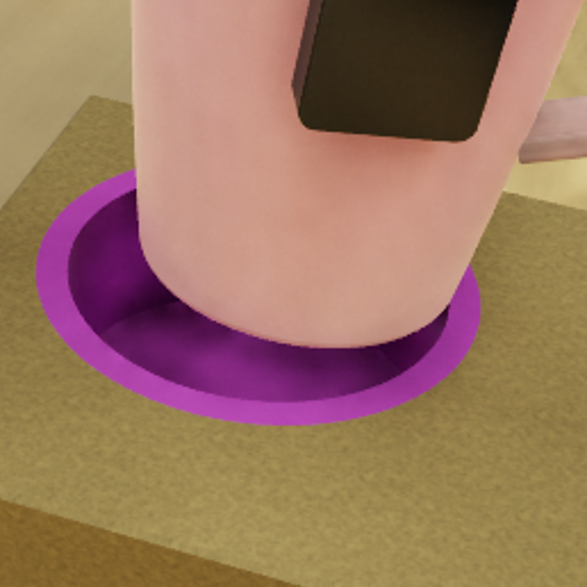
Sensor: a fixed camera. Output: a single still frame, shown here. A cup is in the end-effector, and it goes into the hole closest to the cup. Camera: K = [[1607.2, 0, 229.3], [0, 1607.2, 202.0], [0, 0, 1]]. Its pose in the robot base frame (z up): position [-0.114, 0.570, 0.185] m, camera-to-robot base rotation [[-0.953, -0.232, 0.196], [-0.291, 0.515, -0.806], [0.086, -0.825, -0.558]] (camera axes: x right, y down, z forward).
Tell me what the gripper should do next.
Tilt the cup's rear end 3.1° to the left and 3.1° nearer to the camera, pivoting on its bottom. Move the cup 5 mm to the left and 2 mm further from the camera. Then guide it straight in.
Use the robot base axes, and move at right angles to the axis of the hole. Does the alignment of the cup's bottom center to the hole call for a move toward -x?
No
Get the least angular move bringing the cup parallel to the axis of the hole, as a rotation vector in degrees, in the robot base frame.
[-4, 2, 0]
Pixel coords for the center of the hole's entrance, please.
(259, 274)
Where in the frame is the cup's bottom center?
(296, 257)
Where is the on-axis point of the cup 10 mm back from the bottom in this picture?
(308, 200)
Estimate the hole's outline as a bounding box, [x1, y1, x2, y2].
[67, 170, 448, 401]
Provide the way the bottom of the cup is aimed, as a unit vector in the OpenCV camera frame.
[-0.14, 0.85, 0.51]
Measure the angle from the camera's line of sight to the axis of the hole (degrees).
53.6
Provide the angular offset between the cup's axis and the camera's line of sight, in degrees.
57.6
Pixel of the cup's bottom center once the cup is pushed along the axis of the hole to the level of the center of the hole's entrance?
(292, 287)
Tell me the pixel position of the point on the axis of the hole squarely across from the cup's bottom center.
(262, 244)
